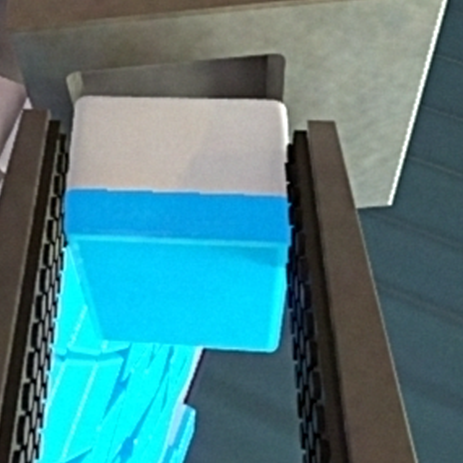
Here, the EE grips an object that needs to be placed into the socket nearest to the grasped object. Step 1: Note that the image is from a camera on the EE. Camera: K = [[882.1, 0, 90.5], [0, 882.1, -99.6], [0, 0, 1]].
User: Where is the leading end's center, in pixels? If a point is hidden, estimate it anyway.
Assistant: [182, 167]
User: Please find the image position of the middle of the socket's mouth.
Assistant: [181, 139]
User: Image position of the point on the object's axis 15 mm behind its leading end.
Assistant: [181, 243]
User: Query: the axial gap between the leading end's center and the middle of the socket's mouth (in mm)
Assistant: 3
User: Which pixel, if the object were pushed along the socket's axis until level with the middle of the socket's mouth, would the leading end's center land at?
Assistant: [181, 154]
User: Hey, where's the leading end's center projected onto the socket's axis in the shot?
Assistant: [183, 152]
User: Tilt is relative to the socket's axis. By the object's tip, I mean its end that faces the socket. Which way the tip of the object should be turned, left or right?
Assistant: It should be turned to the left.
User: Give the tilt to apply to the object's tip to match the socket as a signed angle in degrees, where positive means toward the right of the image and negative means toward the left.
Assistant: -7°
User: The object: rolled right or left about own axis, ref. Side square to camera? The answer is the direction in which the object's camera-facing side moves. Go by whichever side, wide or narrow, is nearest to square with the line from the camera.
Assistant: left
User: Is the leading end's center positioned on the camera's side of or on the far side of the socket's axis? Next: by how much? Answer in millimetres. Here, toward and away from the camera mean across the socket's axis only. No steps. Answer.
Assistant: 6 mm to the far side
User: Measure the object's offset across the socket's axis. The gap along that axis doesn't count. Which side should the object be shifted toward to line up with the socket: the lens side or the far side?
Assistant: the lens side
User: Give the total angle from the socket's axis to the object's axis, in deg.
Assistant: 7
